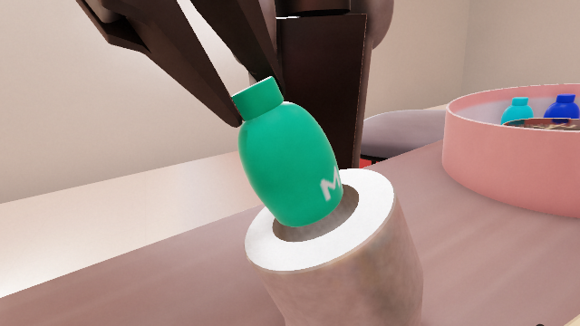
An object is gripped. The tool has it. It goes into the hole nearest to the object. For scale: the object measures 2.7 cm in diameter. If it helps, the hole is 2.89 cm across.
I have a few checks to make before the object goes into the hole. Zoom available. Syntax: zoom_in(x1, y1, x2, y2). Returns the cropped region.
zoom_in(220, 30, 450, 260)
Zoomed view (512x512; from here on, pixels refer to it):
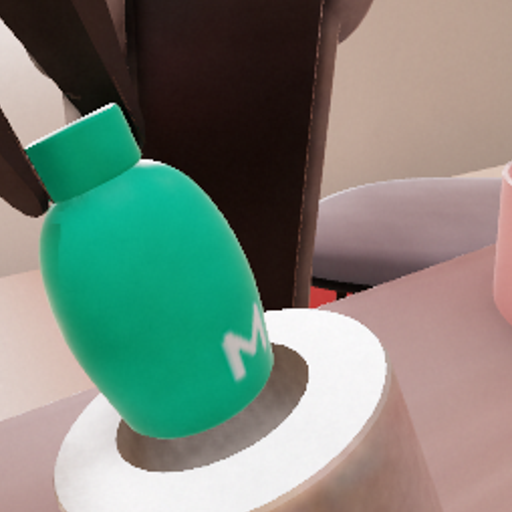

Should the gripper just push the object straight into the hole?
No. Move the object 3 mm toward the camera. Then slide it straight in.

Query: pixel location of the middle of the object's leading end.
(200, 389)

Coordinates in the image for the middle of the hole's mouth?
(208, 399)

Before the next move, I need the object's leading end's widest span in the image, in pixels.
161 px

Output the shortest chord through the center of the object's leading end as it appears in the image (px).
79 px

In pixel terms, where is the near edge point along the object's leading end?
(219, 429)

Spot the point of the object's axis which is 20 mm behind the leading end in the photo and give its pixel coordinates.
(141, 271)

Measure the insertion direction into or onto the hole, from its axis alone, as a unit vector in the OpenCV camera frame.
[0.41, 0.86, 0.31]

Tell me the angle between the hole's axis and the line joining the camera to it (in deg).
60.8°

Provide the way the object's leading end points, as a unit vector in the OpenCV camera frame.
[0.42, 0.85, 0.32]

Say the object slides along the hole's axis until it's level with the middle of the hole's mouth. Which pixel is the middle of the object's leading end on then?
(200, 390)

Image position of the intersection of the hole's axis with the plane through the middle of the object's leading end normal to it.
(207, 398)

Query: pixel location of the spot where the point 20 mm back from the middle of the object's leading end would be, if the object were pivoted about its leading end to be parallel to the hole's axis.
(142, 270)
